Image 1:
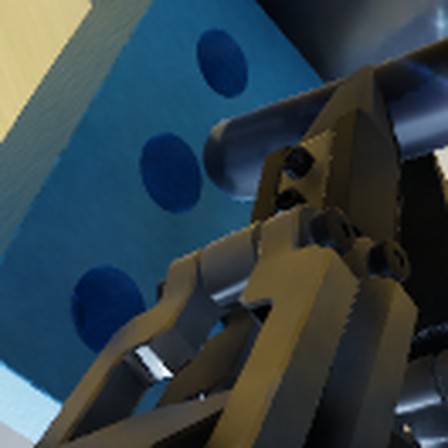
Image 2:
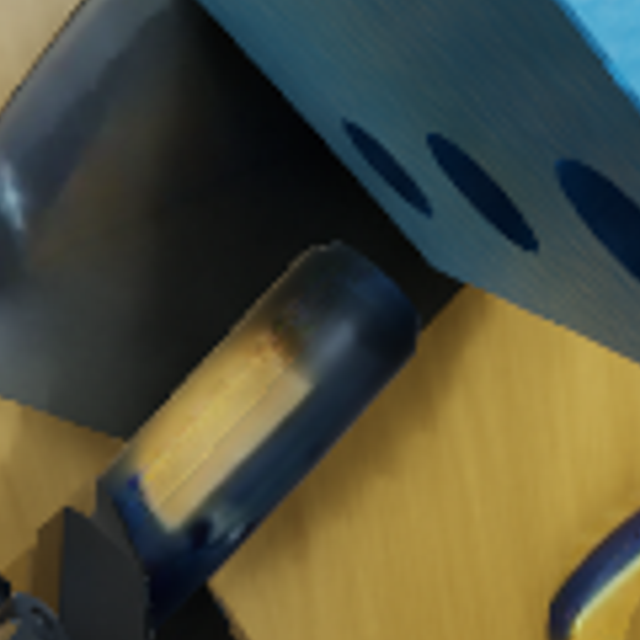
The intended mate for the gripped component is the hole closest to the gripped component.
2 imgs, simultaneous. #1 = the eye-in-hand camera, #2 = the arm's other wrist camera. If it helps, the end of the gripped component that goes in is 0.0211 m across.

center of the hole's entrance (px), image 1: (172, 172)
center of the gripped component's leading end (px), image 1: (226, 163)
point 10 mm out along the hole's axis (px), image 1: (198, 165)
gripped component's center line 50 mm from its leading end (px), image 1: (382, 115)
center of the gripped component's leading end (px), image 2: (378, 281)
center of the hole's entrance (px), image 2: (482, 193)
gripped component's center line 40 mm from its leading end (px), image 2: (181, 496)
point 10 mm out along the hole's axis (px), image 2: (431, 241)
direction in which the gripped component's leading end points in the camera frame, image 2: [0.68, -0.73, -0.07]
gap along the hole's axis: 19.5 mm
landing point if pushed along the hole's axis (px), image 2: (480, 187)
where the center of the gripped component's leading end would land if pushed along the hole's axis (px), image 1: (173, 179)

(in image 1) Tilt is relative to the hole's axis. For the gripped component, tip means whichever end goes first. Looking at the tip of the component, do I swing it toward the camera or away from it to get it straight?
Toward

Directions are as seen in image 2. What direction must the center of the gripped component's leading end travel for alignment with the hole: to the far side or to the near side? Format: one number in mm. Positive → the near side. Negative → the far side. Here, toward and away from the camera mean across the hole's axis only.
-1.5
